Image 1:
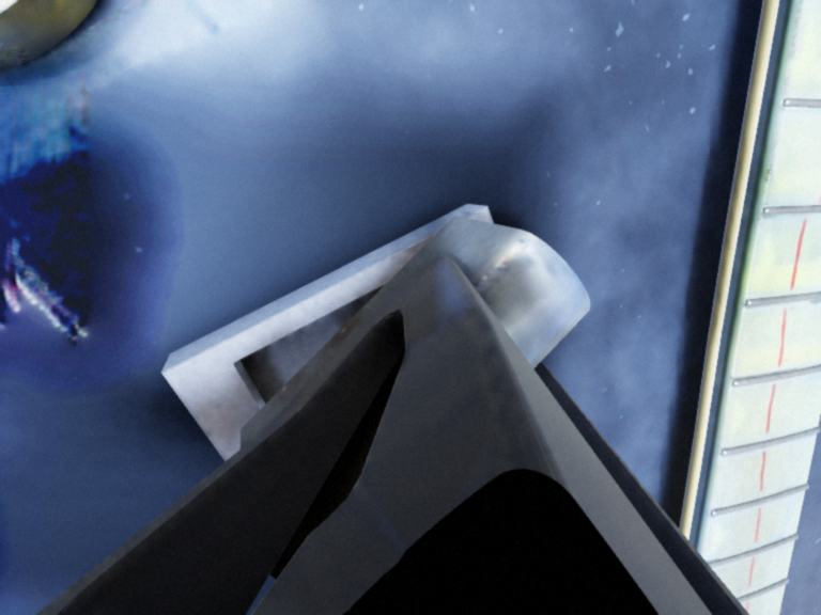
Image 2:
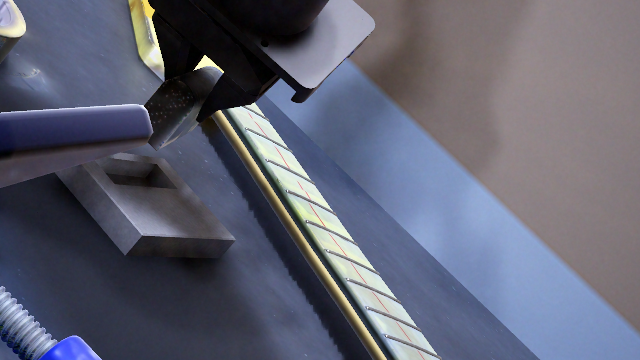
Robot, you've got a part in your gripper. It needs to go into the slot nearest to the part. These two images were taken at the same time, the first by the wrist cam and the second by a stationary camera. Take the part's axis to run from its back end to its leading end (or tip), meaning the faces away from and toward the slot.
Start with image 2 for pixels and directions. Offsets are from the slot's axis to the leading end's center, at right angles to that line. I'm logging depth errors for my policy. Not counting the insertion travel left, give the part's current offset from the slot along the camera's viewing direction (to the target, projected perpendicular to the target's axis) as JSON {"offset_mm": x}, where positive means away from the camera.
{"offset_mm": 3}
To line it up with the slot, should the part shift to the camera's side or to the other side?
the camera's side
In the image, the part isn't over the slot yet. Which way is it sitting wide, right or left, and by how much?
Left, 5 mm
